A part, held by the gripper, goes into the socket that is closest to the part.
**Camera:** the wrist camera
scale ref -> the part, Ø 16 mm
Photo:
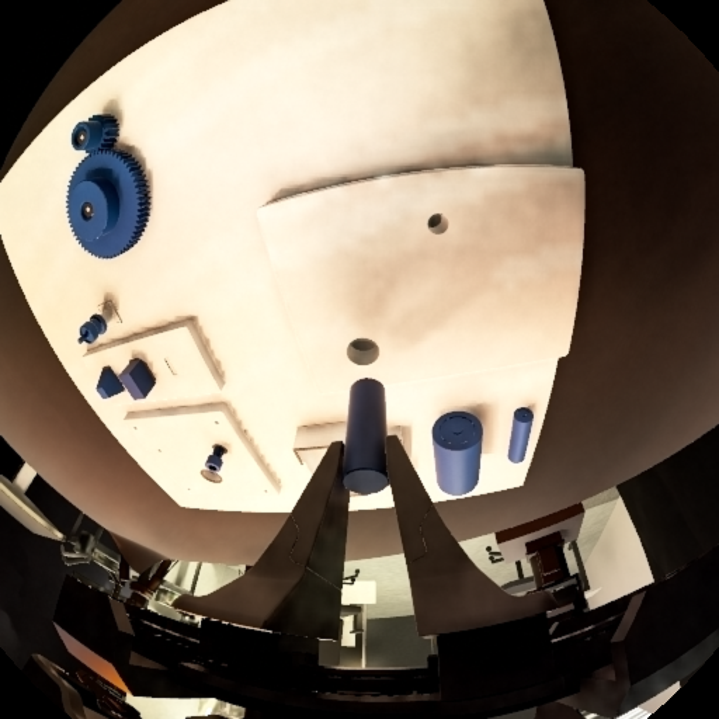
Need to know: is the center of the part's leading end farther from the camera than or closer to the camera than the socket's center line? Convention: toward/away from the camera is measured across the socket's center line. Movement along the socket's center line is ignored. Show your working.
Leading end at [367, 391], socket at [363, 352]
Gap along the axis ≈ 26.2 mm
Pushed straight in, it lands at [367, 357]
Its miss has a component of 5.6 px farther from the camera
Scale that way ≈ 1.61 px/mm
Offset = 5.6 / 1.61 = 3.5 mm
Answer: farther
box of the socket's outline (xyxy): [346, 338, 379, 365]
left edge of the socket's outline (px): [346, 351]
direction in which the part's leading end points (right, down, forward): [0.03, -0.55, 0.83]
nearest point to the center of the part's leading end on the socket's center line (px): [362, 385]
